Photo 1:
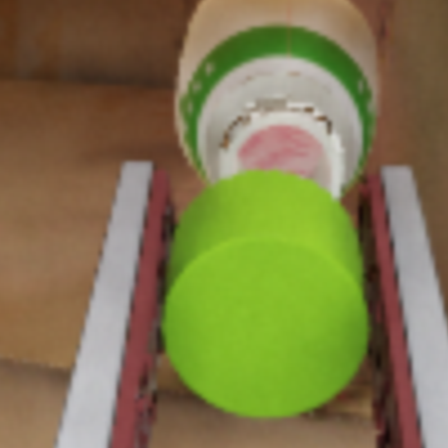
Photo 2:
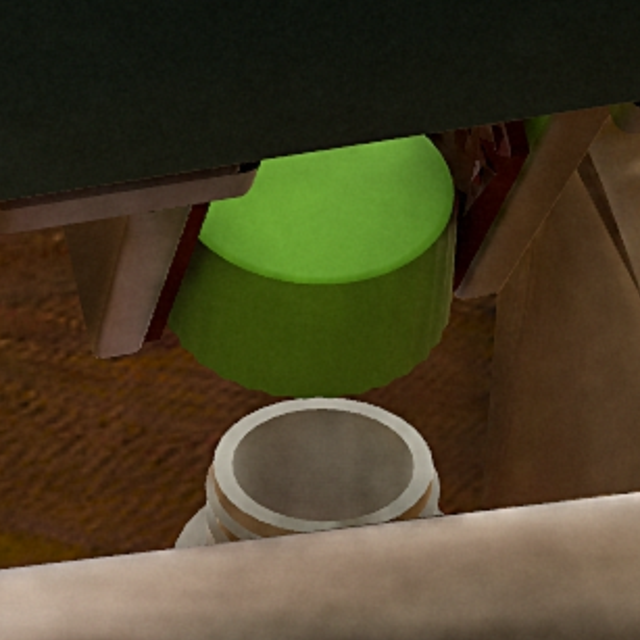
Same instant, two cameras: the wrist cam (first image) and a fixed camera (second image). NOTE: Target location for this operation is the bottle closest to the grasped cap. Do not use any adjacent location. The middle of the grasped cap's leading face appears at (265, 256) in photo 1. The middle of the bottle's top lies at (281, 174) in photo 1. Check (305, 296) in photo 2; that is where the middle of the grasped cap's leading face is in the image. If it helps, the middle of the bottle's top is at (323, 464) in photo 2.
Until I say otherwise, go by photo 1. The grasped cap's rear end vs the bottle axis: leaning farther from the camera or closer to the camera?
farther
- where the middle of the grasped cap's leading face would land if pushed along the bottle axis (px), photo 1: (265, 189)
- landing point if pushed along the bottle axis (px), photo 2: (302, 486)
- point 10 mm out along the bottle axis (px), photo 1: (283, 195)
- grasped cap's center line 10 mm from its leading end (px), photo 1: (265, 299)
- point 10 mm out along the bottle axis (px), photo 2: (324, 393)
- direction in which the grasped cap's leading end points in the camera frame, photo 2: [-0.03, 0.67, 0.74]
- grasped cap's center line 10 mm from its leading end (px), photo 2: (310, 228)
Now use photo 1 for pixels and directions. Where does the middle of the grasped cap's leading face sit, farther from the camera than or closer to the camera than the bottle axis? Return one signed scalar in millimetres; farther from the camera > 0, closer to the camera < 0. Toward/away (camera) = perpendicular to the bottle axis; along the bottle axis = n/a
3.1
